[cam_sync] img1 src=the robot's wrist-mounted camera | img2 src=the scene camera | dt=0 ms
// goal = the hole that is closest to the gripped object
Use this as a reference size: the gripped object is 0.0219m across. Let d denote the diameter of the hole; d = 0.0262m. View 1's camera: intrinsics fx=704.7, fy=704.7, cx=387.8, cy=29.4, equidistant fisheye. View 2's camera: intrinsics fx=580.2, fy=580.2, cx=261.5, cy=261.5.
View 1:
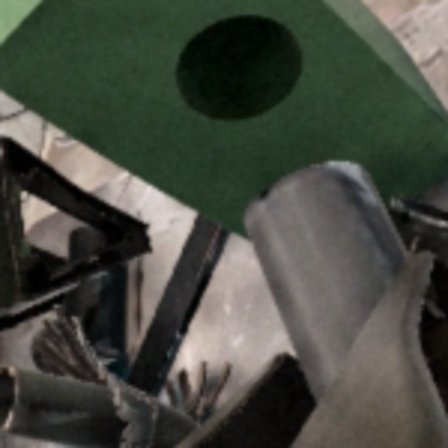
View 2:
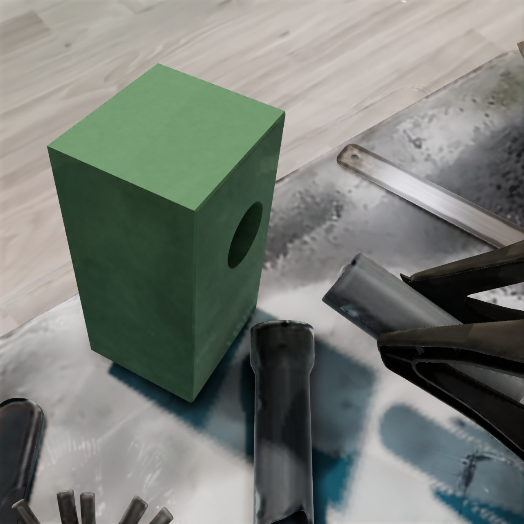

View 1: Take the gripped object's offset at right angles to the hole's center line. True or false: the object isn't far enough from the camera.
False
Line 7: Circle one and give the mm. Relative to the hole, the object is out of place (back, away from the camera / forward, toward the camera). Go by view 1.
Back, away from the camera, 0.7 mm
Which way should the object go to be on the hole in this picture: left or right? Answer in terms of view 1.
left
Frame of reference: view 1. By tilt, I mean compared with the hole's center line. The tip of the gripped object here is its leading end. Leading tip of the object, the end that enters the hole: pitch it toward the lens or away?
Away
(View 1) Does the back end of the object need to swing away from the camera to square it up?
No
